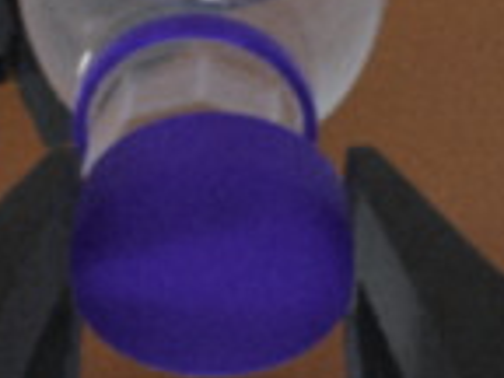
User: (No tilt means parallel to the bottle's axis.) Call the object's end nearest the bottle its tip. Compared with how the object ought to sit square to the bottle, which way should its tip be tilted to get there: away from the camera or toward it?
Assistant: Away from the camera

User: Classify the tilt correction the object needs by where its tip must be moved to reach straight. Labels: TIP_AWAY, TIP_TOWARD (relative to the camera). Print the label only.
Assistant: TIP_AWAY

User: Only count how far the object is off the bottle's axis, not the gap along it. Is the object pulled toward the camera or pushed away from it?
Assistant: pushed

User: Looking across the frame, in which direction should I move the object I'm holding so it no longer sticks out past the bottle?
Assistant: To the left.
